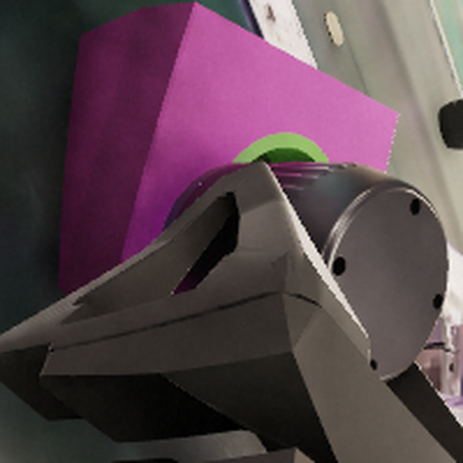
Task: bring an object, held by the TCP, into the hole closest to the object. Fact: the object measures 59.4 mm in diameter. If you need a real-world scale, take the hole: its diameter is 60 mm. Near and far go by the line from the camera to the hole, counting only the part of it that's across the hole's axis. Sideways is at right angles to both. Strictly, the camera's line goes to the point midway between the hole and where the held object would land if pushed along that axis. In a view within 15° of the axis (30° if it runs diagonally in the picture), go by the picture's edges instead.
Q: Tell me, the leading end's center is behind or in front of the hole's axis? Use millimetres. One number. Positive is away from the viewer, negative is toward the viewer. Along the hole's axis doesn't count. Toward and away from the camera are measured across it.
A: -26.3
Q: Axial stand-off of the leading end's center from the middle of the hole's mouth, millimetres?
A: 9.3 mm
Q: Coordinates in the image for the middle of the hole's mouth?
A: (279, 227)
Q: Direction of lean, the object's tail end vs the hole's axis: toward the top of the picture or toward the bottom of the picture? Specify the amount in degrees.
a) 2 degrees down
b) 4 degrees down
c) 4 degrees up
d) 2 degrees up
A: c
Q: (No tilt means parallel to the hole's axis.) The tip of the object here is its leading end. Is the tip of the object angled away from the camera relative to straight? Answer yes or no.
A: yes
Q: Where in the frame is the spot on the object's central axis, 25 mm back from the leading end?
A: (286, 263)
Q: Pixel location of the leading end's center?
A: (235, 251)
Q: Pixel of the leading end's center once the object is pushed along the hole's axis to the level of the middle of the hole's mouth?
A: (217, 243)
